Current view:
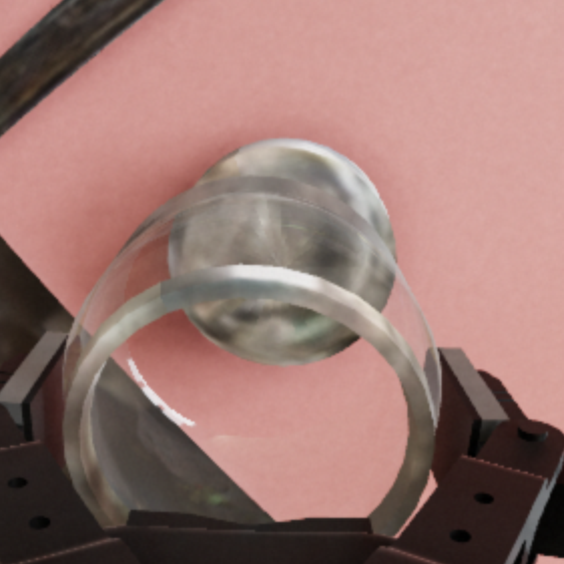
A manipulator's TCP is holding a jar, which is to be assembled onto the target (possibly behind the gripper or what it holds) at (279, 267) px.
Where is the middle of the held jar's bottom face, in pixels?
(255, 322)
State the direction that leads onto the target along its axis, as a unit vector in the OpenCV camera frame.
[0.05, -0.32, 0.95]
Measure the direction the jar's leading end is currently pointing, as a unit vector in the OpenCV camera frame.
[-0.01, -0.31, 0.95]
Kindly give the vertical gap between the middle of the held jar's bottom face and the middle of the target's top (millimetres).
33.7
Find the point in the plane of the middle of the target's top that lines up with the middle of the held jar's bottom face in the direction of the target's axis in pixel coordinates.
(265, 278)
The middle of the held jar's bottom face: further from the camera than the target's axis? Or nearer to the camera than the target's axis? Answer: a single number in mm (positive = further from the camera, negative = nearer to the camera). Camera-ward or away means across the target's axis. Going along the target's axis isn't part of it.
+4.3
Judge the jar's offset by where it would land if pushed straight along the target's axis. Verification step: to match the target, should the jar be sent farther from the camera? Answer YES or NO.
NO
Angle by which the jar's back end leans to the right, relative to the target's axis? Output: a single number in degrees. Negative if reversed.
+3.5
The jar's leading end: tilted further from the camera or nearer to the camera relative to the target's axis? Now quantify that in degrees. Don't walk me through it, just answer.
1.4 deg further
